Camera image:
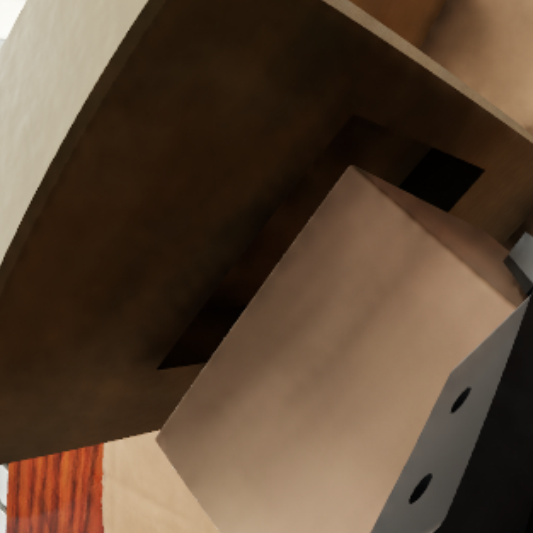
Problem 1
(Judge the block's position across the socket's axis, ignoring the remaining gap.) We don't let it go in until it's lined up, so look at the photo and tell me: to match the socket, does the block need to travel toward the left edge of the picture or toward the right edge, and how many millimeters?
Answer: Toward the right edge, 8.1 mm
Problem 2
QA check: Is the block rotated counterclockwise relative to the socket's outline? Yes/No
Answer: No
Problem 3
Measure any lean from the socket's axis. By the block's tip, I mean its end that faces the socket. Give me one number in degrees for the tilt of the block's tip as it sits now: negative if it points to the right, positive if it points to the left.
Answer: +4°
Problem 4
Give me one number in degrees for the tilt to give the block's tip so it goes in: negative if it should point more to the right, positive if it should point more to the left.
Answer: -4°
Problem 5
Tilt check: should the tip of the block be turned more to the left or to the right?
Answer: right
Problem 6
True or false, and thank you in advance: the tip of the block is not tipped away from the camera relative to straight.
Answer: False
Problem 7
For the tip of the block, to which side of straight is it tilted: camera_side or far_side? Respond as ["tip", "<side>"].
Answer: ["tip", "far_side"]
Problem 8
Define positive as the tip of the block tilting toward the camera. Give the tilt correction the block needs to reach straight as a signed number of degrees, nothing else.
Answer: 6
